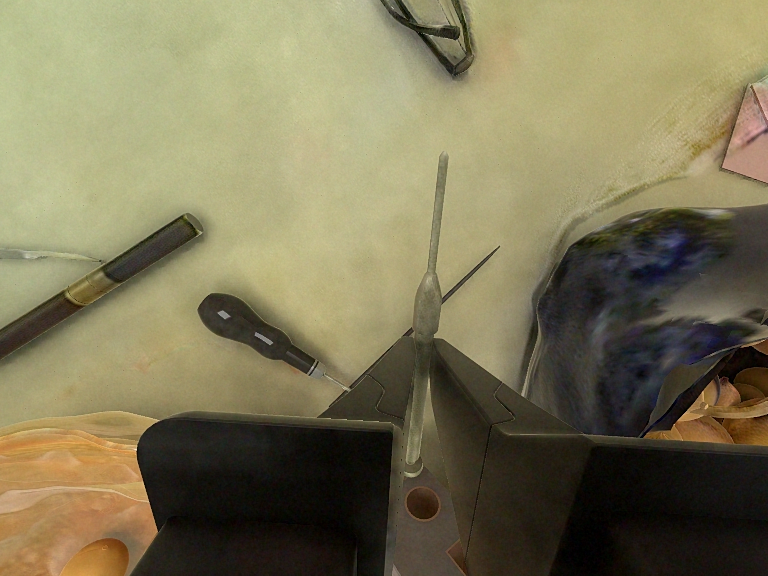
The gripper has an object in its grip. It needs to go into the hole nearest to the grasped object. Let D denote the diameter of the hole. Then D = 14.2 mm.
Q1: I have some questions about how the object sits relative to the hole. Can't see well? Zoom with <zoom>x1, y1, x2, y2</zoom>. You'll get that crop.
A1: <zoom>320, 370, 490, 540</zoom>
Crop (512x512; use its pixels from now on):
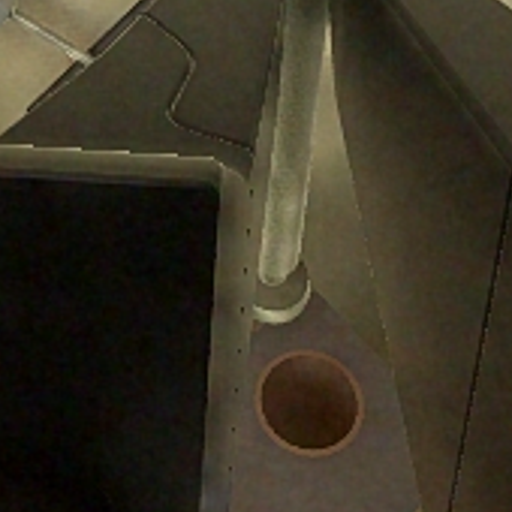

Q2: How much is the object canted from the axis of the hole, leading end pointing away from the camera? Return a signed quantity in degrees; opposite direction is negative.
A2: 7
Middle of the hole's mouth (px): [308, 400]
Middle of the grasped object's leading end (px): [269, 293]
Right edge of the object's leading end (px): [306, 297]
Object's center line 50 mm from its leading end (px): [300, 19]
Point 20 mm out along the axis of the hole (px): [309, 297]
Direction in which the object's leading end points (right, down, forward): [-0.03, 0.90, 0.44]
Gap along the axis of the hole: 21.7 mm
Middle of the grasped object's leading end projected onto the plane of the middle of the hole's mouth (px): [270, 405]
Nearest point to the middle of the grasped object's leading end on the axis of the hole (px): [309, 288]
